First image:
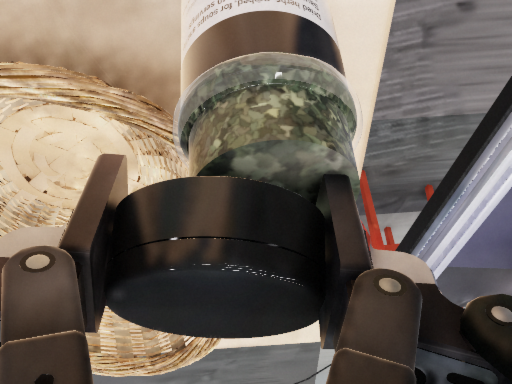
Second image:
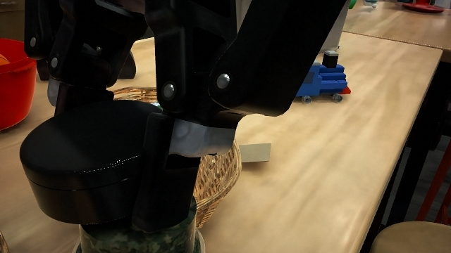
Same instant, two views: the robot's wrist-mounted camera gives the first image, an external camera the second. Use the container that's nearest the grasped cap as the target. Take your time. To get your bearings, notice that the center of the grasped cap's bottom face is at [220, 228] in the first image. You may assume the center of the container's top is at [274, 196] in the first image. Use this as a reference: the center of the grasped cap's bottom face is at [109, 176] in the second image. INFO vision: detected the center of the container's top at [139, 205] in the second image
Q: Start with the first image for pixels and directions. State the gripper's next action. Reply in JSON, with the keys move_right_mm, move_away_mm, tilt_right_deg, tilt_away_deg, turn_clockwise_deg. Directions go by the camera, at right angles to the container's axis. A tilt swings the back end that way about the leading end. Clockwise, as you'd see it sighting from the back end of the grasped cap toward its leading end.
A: {"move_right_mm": 13.3, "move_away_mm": -0.7, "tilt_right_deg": 5, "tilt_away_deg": -8, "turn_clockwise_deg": 0}
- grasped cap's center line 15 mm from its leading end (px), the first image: [217, 289]
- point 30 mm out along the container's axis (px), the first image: [286, 310]
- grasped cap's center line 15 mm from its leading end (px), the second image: [100, 141]
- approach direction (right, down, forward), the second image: [-0.08, 0.90, 0.43]
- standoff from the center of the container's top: 8 mm
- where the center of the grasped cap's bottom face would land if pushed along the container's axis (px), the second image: [110, 193]
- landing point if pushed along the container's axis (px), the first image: [219, 202]
